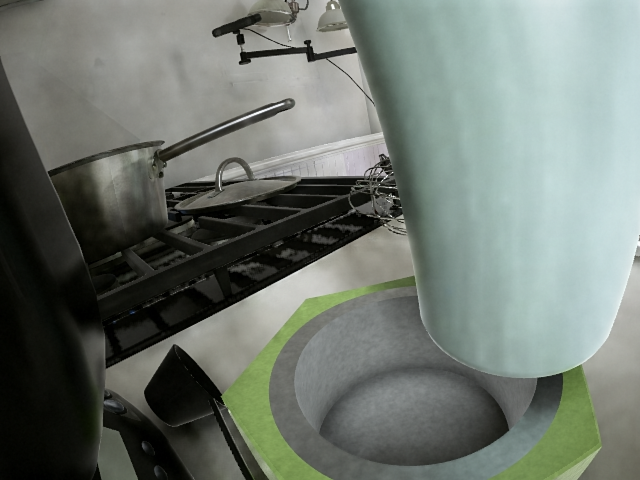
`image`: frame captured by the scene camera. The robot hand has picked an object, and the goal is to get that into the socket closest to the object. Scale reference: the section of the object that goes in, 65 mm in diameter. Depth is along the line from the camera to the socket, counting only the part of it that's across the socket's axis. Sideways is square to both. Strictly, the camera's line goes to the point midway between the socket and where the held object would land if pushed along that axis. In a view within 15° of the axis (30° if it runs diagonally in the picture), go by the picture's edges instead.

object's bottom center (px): (515, 316)
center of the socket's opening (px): (415, 358)
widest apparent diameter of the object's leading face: 181 px
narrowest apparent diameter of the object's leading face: 104 px
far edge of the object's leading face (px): (508, 276)
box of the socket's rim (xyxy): [294, 295, 536, 465]
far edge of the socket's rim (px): (433, 295)
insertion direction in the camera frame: [0.17, 0.93, 0.33]
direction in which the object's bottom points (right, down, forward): [0.16, 0.95, 0.27]
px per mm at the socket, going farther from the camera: 2.5
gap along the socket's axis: 5.3 mm
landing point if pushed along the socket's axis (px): (513, 331)
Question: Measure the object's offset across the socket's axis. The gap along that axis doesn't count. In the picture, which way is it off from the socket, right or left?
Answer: right
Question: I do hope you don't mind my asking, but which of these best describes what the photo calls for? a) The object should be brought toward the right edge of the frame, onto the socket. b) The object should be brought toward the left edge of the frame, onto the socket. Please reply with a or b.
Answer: b
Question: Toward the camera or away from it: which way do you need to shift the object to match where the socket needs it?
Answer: Toward
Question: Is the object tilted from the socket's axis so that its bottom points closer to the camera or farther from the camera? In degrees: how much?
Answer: closer, 3°
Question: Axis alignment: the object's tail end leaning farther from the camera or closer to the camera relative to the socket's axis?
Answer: farther
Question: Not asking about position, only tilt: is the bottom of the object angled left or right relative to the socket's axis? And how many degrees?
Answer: right, 1°
